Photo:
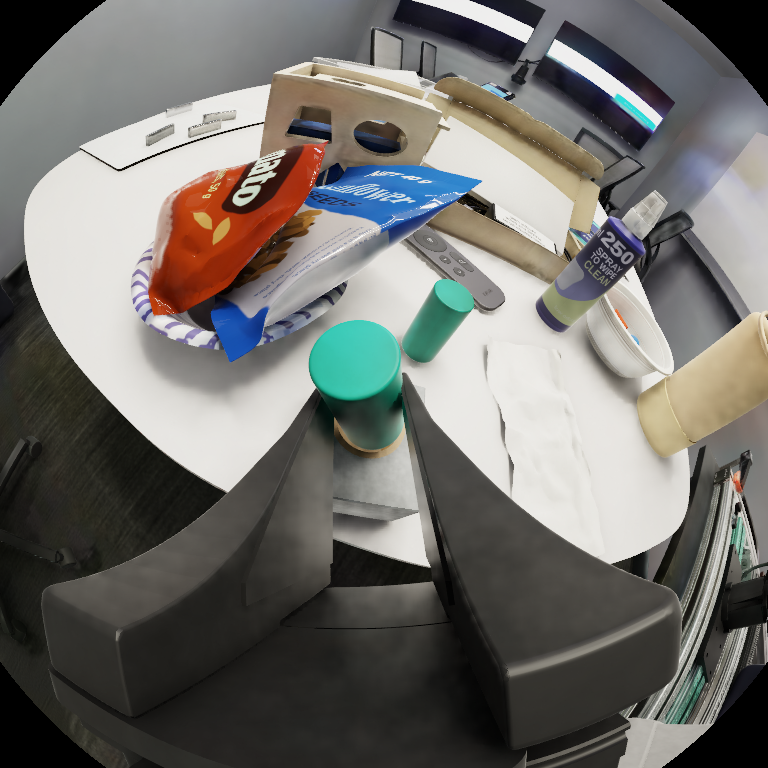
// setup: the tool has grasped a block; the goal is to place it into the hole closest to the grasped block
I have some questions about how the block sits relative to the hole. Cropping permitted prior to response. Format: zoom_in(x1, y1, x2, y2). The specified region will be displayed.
zoom_in(260, 270, 520, 530)
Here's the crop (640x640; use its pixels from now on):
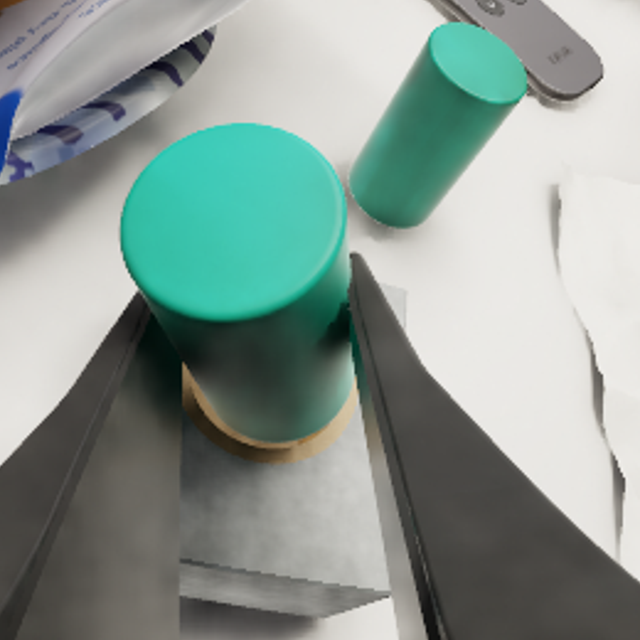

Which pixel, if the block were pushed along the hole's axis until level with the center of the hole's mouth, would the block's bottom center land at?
(268, 384)

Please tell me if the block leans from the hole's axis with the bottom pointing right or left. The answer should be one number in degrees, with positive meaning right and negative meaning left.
22

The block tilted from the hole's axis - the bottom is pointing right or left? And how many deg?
22 deg right

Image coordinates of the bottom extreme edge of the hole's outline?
(266, 449)

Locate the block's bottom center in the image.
(278, 370)

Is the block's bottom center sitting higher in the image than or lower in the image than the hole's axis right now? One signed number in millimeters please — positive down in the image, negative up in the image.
3

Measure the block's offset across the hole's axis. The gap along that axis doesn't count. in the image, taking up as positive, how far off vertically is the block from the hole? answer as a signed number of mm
-3 mm

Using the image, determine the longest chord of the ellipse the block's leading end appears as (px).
153

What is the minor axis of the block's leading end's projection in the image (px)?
142

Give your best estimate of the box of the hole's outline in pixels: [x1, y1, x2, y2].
[188, 300, 343, 448]

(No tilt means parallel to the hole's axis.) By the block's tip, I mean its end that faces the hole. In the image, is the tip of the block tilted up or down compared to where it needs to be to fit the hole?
up

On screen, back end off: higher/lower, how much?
Lower, 5°

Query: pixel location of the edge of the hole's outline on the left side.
(188, 361)

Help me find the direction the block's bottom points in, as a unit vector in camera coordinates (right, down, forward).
[0.08, 0.43, 0.90]

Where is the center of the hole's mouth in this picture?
(268, 372)
